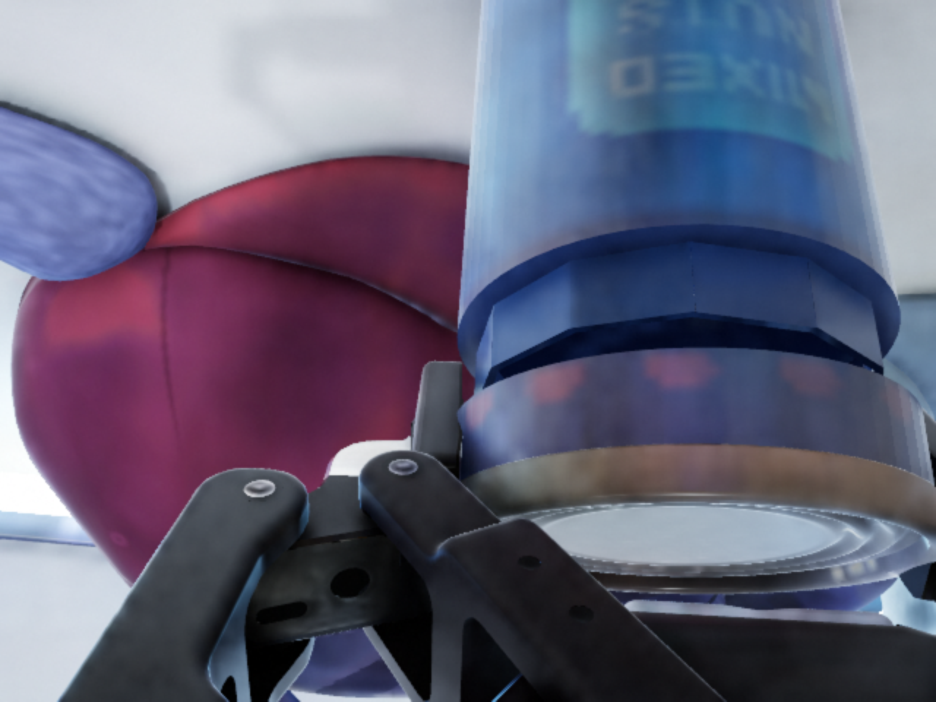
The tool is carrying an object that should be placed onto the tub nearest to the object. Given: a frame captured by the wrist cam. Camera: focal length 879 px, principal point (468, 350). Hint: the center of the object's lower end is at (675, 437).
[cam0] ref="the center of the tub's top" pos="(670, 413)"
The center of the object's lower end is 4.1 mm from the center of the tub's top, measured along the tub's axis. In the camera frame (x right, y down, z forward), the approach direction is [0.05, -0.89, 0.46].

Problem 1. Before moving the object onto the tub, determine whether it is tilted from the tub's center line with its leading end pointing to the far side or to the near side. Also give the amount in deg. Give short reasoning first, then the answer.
Leading end at (675, 437)
10 mm back along its center line: (677, 496)
If it were straight, that would be at (678, 495)
The difference has a component of 1.4 px to the far side
At about 1.99 px/mm, that's 1.4 / 1.99 = 0.7 mm
Its back end leans asin(0.7 / 10) = 4° that way, so its leading end points to the near side
Answer: Near side, 4°
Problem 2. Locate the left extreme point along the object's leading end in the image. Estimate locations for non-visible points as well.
(459, 442)
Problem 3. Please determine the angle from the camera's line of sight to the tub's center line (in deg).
67°
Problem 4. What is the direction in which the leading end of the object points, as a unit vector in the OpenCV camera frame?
[0.05, -0.92, 0.40]
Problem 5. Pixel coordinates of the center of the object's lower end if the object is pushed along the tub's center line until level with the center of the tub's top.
(673, 414)
